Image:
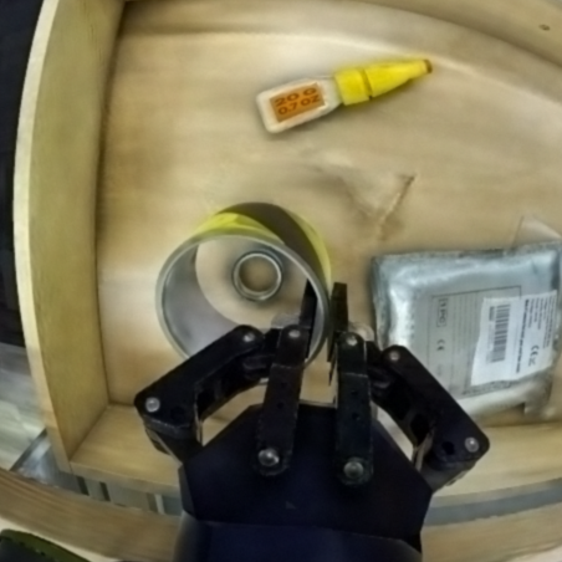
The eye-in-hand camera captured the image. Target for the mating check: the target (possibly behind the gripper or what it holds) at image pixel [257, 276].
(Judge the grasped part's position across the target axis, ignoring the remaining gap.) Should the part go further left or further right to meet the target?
left
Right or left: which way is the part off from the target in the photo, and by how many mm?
Right, 2.2 mm
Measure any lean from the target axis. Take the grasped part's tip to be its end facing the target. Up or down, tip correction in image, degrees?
Down 11°
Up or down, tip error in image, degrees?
Up 11°
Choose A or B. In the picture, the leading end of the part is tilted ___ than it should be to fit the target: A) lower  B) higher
B
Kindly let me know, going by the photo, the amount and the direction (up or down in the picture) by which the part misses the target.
Up, 7.0 mm
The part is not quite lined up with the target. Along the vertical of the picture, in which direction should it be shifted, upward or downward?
Downward
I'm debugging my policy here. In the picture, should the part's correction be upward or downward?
Downward
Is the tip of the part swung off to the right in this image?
Yes.
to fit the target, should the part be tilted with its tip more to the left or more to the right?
left
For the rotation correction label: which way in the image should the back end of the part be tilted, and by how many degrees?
Right, 6°
